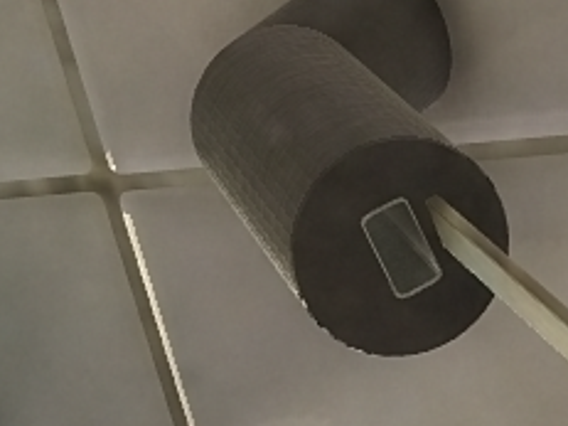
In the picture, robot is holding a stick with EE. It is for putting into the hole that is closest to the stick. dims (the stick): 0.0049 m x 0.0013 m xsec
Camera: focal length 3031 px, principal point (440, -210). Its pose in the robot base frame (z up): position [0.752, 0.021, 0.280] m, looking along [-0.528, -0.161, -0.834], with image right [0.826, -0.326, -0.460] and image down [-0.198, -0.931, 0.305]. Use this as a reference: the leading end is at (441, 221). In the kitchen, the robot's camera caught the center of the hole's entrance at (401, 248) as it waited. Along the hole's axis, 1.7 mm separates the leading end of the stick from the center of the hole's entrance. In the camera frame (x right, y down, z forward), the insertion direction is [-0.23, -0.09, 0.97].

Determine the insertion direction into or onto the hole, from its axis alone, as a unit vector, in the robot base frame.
[-0.68, 0.00, -0.73]

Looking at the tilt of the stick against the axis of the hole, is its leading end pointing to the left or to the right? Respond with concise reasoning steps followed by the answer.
Leading end at (441, 221)
20 mm back along its center line: (510, 283)
If it were straight, that would be at (496, 276)
The difference has a component of 14.9 px to the right
At about 11.83 px/mm, that's 14.9 / 11.83 = 1.3 mm
Its rear end leans asin(1.3 / 20) = 4° that way, so its leading end points to the left
=> Left

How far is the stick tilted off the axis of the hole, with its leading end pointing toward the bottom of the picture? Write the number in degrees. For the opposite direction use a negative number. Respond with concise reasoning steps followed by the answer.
Leading end at (441, 221)
20 mm back along its center line: (510, 283)
If it were straight, that would be at (496, 276)
The difference has a component of 8.0 px toward the bottom of the picture
At about 11.97 px/mm, that's 8.0 / 11.97 = 0.7 mm
Its rear end leans asin(0.7 / 20) = 2° that way, so its leading end points toward the top of the picture
=> -2

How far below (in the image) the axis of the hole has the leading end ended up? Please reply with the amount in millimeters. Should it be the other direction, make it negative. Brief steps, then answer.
Leading end at (441, 221), hole at (401, 248)
Gap along the axis ≈ 1.7 mm
Pushed straight in, it lands at (436, 216)
Its miss has a component of 29.6 px toward the top of the picture
Scale that way ≈ 11.07 px/mm
Offset = 29.6 / 11.07 = 2.7 mm
=> -2.7
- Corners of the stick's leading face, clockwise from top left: (424, 199), (437, 193), (457, 242), (444, 248)
